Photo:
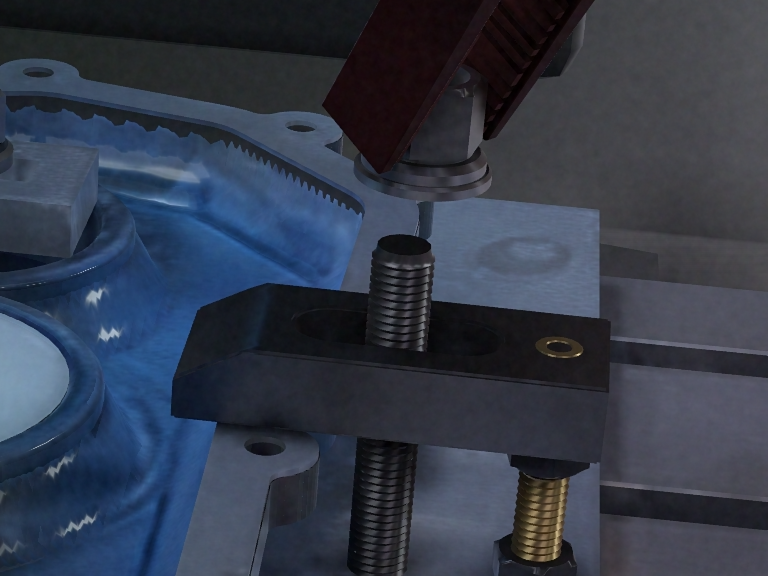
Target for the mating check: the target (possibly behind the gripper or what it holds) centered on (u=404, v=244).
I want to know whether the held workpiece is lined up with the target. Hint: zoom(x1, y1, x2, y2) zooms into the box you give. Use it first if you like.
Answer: zoom(300, 110, 500, 310)
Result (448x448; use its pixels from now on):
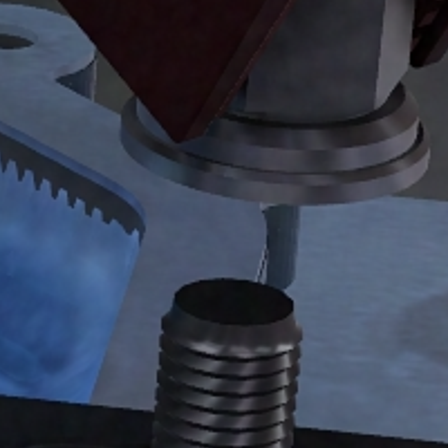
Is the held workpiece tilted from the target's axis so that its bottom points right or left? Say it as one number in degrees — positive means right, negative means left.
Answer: -1
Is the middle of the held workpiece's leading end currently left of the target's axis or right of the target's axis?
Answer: Right
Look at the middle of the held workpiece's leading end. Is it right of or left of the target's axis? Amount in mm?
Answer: Right, 2.8 mm
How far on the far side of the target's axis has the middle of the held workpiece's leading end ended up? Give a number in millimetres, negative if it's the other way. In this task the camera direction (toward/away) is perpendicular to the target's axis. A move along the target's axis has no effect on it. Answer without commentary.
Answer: 5.3
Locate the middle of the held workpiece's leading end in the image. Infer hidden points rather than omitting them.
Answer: [274, 146]
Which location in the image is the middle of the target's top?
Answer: [234, 301]
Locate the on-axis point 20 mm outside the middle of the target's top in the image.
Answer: [249, 121]
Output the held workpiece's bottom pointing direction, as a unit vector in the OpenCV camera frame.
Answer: [-0.08, 0.91, 0.40]
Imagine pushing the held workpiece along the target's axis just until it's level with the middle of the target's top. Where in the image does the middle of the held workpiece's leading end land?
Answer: [262, 284]
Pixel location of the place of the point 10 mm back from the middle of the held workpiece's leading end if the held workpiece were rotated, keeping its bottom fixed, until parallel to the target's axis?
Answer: [282, 56]
